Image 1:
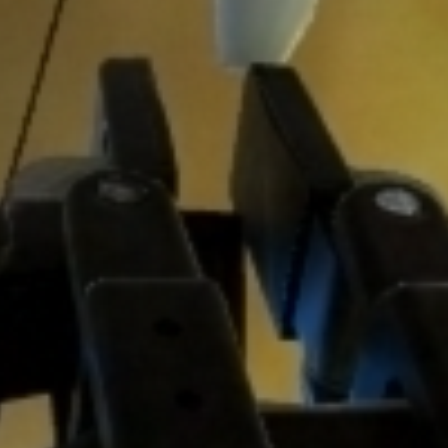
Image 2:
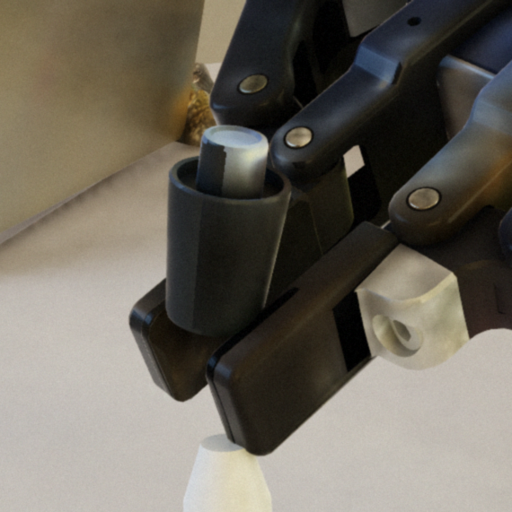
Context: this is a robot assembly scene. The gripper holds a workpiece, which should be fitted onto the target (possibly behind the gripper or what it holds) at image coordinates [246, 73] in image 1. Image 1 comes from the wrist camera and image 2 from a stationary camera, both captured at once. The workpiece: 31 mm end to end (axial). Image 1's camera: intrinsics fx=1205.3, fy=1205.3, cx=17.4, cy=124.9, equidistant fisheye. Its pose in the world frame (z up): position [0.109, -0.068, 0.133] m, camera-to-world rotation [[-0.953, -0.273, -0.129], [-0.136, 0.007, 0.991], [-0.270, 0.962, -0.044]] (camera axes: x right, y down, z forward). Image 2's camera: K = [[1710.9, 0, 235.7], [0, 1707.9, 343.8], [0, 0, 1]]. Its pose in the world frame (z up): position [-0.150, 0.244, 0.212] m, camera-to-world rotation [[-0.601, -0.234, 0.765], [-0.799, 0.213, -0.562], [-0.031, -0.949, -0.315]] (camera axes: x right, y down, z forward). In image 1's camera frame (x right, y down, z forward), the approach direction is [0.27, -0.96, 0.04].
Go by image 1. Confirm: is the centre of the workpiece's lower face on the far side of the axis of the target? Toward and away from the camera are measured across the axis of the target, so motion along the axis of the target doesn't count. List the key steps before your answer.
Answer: Image 1: leading end at (189, 210), target at (246, 73)
Image 2: leading end at (213, 315), target at (225, 442)
Let g be the gap along the axis, d the offset away from image 1's camera, and s the offset to the right in image 1
s ≈ -2.7 mm
In image 1 it looks 20.3 mm out along the axis: 0.99 g + 0.14 d = 20.3
In image 2 it looks -1.2 mm across the axis (right is positive): -0.61 d + 0.79 s = -1.2
Solving: g = 20.7 mm, d = -1.5 mm
Final answer: No
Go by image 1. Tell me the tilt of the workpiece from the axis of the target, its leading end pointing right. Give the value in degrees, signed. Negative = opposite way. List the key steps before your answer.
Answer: Leading end at (189, 210)
10 mm back along its center line: (185, 282)
If it were straight, that would be at (170, 279)
The difference has a component of 15.0 px right
At about 7.2 px/mm, that's 15.0 / 7.2 = 2.1 mm
Its tail end leans asin(2.1 / 10) = 12° that way, so its leading end points left
Final answer: -12
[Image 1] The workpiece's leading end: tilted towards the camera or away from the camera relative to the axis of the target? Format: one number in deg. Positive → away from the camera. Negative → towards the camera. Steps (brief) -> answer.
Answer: If it were straight, the workpiece would be seen about 89° from end-on
It's seen about 91° from end-on
Its tail end leans 91 - 89 = 2° away from the camera, so its leading end points towards the camera
Final answer: -2
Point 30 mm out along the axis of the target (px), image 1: (190, 279)
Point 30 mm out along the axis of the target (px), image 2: (219, 263)
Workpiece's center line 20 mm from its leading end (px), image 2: (227, 200)
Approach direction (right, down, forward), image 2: [0.03, 0.95, 0.31]
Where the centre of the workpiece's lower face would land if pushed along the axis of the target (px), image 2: (217, 436)
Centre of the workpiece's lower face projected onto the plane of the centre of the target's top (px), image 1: (228, 66)
